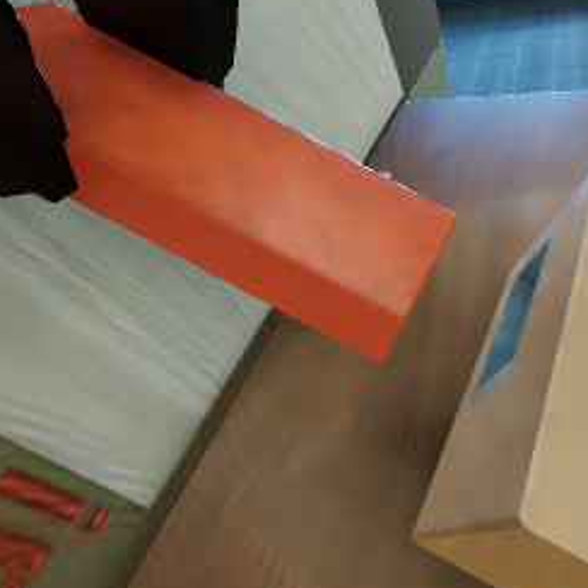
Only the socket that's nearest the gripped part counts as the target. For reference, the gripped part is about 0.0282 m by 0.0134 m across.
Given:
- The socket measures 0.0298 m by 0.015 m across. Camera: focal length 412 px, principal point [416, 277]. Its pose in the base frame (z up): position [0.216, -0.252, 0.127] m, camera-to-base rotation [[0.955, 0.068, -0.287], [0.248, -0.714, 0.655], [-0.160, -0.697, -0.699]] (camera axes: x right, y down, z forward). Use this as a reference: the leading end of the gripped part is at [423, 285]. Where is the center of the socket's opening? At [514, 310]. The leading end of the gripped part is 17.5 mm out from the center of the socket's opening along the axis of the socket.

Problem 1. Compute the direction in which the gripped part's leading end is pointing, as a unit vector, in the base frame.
[0.88, -0.12, -0.46]
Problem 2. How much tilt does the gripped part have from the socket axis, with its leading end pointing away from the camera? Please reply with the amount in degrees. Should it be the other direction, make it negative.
1
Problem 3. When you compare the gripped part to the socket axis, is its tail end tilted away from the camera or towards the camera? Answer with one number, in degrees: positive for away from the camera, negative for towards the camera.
-1
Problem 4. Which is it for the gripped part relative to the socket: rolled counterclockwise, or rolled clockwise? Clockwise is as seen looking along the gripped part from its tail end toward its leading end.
counterclockwise
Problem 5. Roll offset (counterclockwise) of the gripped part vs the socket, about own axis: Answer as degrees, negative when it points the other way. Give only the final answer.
7
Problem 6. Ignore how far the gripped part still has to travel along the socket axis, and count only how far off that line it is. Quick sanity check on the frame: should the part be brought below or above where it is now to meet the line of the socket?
Above
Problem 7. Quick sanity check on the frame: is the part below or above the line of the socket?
Below
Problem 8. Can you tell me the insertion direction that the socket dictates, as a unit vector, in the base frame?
[0.88, -0.14, -0.45]
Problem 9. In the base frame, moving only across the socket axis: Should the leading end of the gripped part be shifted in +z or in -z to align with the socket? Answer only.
-z
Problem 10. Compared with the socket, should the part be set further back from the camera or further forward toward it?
Further back
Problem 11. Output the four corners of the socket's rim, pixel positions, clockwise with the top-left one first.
[551, 236], [512, 358], [475, 390], [516, 277]
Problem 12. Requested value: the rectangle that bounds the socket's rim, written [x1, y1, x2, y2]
[475, 236, 551, 390]
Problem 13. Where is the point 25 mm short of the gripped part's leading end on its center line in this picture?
[297, 218]
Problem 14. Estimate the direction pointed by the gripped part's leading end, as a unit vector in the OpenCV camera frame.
[0.88, 0.47, -0.01]
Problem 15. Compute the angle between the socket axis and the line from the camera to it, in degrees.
78
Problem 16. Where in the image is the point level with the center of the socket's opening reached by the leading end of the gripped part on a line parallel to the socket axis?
[512, 333]
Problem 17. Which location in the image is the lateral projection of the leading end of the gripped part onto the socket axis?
[433, 266]
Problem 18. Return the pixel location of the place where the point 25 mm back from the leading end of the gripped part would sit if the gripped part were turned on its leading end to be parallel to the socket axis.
[299, 218]
